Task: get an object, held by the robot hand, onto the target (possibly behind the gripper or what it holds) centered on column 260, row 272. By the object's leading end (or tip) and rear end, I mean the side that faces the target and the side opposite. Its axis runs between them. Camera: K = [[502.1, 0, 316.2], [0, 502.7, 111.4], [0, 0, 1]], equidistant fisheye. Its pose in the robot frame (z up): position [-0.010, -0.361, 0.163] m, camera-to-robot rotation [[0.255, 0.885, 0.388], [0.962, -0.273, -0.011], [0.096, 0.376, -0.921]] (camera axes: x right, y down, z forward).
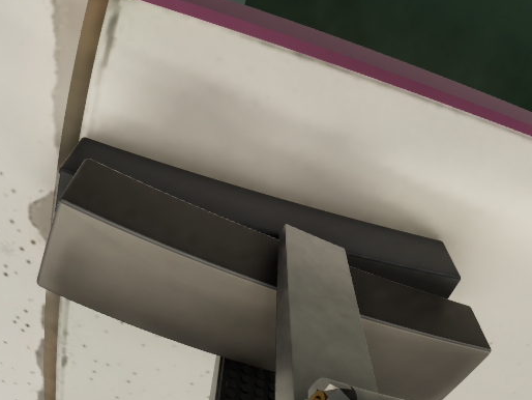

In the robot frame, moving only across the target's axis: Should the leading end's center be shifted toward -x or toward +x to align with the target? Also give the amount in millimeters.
3.3 mm -x
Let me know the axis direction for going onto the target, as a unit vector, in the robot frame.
[0.00, 0.00, -1.00]
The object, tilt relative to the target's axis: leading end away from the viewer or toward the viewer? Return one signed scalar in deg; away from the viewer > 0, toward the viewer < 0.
0
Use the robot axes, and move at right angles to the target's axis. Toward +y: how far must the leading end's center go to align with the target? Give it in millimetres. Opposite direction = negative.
-5.6
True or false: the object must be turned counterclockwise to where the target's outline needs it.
True
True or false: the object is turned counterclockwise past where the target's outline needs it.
False
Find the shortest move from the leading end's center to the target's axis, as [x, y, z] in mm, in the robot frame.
[-3.3, -5.6, 0.0]
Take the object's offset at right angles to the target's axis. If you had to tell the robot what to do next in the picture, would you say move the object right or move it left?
I'd say move it left.
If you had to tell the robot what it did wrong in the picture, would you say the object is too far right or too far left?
I'd say it's too far right.
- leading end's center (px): x=278, y=284
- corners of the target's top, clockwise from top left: x=57, y=166, x=464, y=277, x=422, y=339, x=47, y=247
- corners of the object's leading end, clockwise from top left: x=86, y=154, x=472, y=305, x=419, y=362, x=59, y=238
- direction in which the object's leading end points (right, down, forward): [-0.10, -0.38, 0.92]
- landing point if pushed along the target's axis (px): x=277, y=275
